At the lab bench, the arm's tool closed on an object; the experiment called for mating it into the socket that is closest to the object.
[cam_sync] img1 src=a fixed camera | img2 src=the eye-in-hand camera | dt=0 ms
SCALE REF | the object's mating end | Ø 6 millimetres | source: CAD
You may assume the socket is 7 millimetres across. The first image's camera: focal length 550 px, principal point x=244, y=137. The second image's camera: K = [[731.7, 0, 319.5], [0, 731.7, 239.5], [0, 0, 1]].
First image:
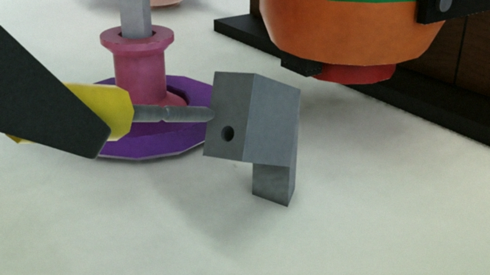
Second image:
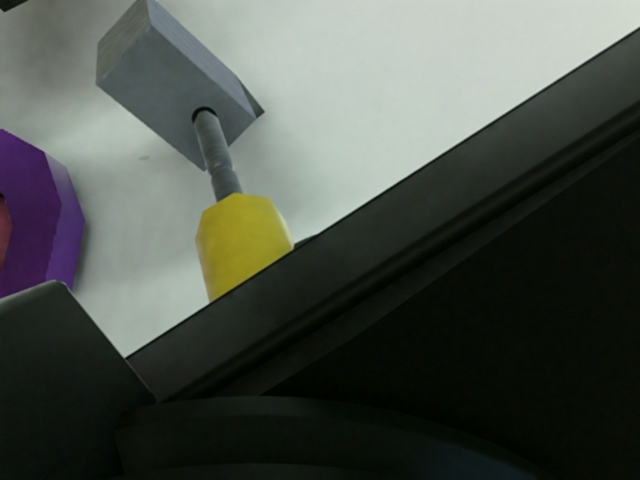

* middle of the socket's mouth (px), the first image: x=227, y=133
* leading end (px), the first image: x=212, y=114
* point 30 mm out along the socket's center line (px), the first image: x=182, y=125
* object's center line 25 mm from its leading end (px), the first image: x=166, y=113
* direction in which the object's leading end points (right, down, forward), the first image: [0.62, -0.02, 0.79]
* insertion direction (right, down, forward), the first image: [0.55, 0.09, 0.83]
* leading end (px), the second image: x=204, y=116
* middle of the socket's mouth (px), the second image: x=204, y=118
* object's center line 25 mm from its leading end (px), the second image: x=221, y=169
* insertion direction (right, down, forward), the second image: [-0.24, -0.49, 0.84]
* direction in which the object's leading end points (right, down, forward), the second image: [-0.27, -0.60, 0.75]
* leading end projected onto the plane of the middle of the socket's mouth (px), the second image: x=196, y=93
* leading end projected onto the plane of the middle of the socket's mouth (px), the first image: x=237, y=119
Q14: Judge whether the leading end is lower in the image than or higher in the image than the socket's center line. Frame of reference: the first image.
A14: higher
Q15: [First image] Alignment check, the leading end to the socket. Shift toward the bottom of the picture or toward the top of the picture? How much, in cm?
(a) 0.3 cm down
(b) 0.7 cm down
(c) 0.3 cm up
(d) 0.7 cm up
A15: b
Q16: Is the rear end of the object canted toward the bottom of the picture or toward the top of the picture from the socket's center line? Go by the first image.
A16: down
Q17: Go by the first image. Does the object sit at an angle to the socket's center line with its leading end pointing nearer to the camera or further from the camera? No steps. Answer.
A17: nearer
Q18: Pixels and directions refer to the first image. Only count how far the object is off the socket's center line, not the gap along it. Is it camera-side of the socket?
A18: Yes.
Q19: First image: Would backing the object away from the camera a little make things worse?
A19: No
